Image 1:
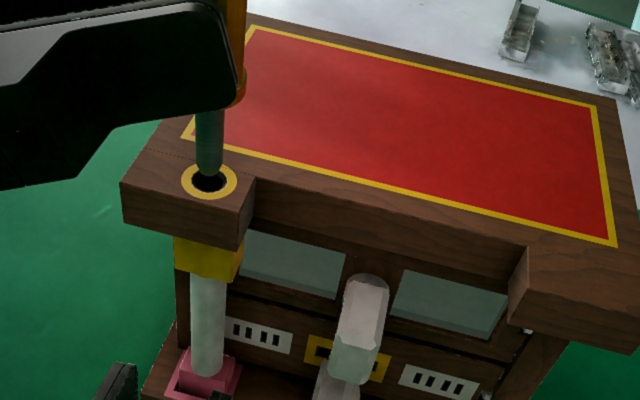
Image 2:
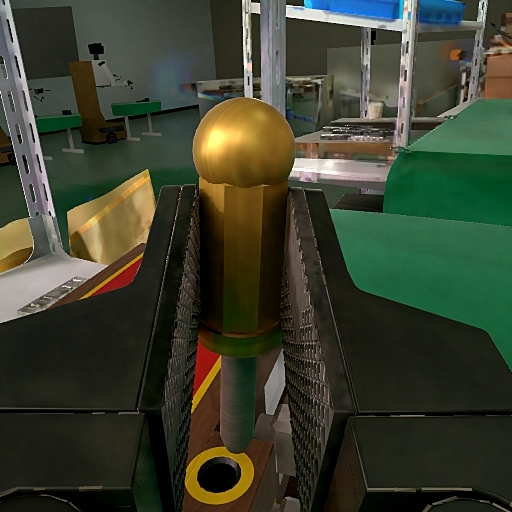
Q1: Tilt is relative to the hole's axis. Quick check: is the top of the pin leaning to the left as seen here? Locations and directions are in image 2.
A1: No.

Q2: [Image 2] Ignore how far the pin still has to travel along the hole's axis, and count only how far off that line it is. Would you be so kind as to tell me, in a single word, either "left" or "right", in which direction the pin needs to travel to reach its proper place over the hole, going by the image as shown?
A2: left

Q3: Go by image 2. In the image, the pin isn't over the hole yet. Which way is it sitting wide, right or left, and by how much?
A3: Right, 3.7 mm

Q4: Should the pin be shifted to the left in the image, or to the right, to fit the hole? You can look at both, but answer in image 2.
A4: It should be shifted to the left.
